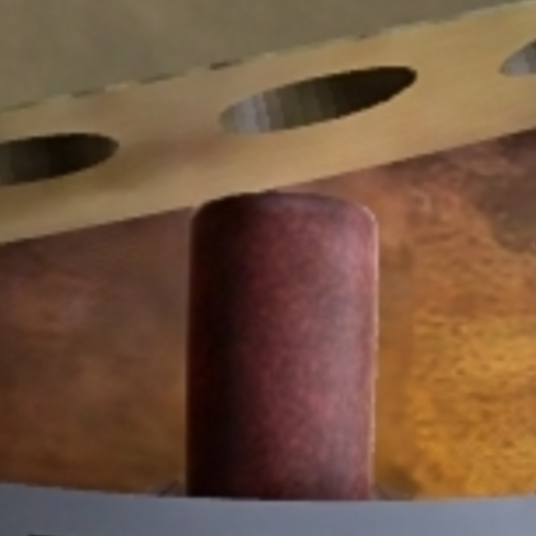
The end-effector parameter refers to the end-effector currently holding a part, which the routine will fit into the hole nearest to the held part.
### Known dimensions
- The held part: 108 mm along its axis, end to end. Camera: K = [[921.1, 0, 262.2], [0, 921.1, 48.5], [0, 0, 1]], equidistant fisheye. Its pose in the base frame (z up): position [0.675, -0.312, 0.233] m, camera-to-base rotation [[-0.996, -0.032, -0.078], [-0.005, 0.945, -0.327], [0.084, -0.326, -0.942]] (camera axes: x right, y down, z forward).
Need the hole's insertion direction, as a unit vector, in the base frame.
[0.22, -0.97, 0.00]
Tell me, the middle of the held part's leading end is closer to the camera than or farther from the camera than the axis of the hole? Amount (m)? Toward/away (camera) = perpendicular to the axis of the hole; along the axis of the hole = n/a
Can't tell exactly from this view: probably between 0.0040 m farther and 0.0150 m farther. I'd look again from closer, or from another side.
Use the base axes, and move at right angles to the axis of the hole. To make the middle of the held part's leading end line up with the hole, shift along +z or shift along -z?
+z
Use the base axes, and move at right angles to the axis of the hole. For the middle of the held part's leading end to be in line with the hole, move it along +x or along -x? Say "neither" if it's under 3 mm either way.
-x
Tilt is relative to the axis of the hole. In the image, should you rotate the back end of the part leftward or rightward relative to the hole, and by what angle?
Rightward, 14°
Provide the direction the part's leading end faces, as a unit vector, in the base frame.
[-0.02, -1.00, 0.02]
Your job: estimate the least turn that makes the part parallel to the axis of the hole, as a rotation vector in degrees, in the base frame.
[1, 0, 14]
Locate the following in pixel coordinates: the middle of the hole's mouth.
(317, 102)
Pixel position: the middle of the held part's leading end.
(283, 201)
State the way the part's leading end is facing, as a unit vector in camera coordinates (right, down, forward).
[0.02, -0.95, 0.31]
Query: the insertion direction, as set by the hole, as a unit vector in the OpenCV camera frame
[-0.22, -0.93, 0.30]
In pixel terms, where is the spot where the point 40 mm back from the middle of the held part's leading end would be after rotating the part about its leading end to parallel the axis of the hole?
(336, 427)
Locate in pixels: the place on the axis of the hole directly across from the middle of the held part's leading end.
(336, 182)
